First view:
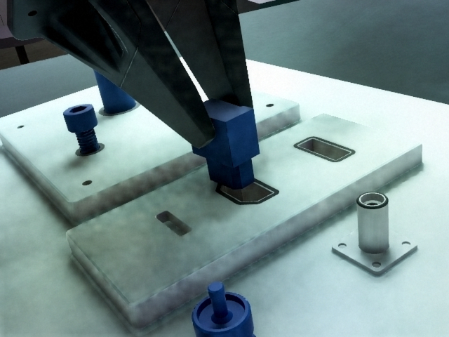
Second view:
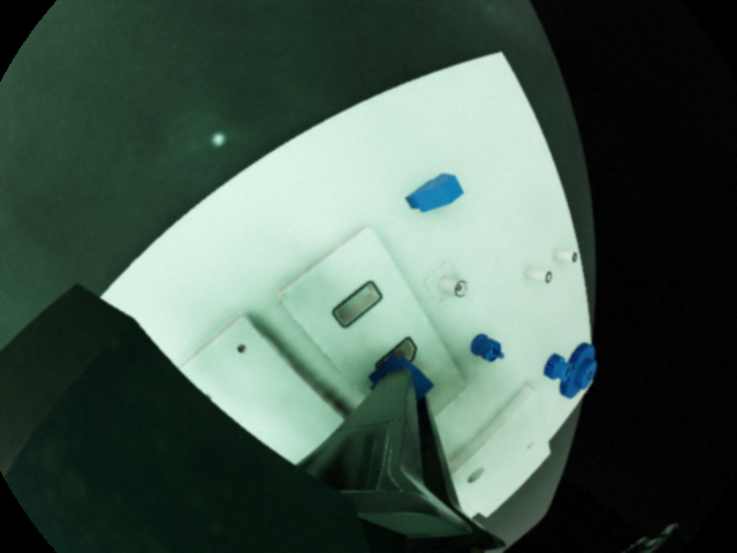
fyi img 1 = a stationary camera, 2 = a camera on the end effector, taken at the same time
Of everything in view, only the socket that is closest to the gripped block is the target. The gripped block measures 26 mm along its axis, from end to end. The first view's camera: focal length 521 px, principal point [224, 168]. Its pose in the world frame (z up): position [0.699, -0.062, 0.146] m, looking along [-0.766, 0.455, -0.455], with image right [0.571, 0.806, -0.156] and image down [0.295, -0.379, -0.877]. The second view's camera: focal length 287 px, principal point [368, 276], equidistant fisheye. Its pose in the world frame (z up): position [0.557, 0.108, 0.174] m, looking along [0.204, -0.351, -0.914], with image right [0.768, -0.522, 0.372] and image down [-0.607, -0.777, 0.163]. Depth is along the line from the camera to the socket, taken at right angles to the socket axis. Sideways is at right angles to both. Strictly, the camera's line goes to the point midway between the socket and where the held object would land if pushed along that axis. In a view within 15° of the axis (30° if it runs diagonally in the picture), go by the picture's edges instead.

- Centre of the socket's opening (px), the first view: [243, 189]
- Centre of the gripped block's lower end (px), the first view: [230, 179]
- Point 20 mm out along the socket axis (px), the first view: [234, 134]
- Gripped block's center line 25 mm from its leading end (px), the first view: [218, 112]
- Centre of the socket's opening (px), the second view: [398, 359]
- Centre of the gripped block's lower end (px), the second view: [384, 369]
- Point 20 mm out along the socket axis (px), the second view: [419, 377]
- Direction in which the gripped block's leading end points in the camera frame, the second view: [-0.36, -0.16, 0.92]
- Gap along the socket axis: 0.2 mm
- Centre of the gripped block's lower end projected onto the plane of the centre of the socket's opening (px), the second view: [384, 369]
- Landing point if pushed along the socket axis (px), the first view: [230, 180]
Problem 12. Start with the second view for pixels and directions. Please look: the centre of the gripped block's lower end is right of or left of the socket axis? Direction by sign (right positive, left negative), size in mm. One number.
-8.4
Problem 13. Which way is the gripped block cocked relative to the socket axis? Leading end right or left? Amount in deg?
0°
